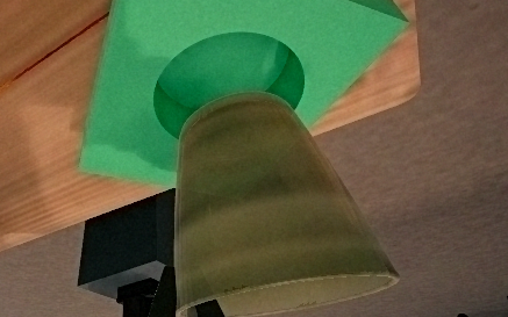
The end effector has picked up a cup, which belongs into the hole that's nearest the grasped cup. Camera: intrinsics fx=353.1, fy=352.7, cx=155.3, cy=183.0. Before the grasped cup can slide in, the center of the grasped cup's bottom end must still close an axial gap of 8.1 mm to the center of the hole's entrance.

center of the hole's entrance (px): (226, 100)
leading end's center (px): (234, 127)
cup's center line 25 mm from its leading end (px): (245, 172)
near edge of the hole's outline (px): (215, 35)
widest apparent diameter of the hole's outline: 154 px
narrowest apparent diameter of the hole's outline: 113 px
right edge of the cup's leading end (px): (290, 113)
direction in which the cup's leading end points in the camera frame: [-0.11, -0.88, 0.46]
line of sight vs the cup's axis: 56 deg
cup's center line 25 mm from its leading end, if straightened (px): (241, 168)
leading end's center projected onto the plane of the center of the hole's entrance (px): (231, 116)
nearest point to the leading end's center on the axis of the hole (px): (229, 112)
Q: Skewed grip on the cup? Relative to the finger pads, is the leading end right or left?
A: left
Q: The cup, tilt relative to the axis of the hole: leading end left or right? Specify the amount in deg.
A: 4 deg left
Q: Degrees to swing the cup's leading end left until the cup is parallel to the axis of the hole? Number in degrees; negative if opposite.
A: -4
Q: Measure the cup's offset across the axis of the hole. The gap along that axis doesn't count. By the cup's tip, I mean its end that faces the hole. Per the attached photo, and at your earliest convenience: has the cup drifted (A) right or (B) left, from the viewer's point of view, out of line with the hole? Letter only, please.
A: A
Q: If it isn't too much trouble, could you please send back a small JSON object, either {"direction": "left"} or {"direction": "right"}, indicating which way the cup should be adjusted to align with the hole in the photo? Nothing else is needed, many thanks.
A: {"direction": "left"}
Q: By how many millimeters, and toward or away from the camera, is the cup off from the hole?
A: 11 mm away from the camera.
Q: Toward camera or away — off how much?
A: 11 mm away from the camera.
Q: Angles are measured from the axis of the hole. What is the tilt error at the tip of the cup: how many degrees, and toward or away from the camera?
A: 9° toward the camera
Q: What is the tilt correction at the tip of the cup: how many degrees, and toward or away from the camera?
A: 9° away from the camera
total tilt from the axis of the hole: 10 deg
